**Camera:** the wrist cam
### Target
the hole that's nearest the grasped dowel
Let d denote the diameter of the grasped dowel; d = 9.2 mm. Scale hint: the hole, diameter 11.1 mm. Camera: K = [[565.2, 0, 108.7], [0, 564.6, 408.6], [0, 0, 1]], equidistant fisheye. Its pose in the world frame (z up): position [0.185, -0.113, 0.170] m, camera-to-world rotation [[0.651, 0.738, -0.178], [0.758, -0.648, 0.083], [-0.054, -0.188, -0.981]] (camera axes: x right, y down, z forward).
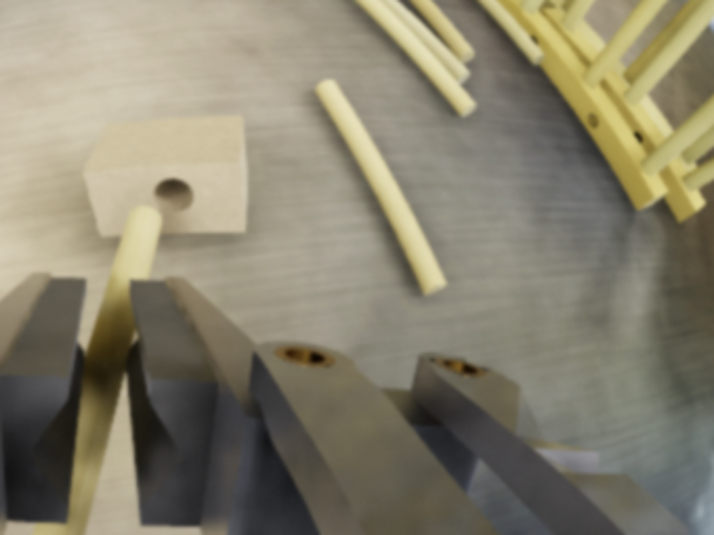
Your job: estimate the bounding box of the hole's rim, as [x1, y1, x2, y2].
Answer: [154, 178, 193, 211]

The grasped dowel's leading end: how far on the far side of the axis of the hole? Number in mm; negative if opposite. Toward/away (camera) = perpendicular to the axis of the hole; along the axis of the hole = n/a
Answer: 3.6

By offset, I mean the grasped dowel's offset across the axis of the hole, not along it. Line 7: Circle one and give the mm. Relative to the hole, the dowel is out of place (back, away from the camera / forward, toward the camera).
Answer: Back, away from the camera, 3.6 mm

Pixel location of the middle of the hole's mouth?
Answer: (173, 195)

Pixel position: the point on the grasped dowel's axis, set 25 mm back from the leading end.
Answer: (128, 280)

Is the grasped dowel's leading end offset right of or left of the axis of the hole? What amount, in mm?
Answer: 6.0 mm left

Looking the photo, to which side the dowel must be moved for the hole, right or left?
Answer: Right

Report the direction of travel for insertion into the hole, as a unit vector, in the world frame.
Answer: [-0.56, 0.72, -0.42]

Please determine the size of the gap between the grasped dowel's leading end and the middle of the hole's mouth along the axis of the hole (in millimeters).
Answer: 9.4

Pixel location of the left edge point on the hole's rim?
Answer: (154, 190)

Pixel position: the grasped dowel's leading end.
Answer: (145, 218)

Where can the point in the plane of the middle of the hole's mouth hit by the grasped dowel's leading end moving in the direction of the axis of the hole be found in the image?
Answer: (150, 200)

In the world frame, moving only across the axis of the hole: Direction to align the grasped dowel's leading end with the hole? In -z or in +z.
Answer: +z

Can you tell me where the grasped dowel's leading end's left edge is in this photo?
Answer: (128, 214)

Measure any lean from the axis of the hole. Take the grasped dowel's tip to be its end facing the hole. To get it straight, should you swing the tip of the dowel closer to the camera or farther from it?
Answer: farther

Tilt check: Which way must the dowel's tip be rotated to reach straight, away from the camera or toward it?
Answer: The tip must be rotated 4° away from the camera.

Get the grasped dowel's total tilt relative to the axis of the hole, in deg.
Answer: 4
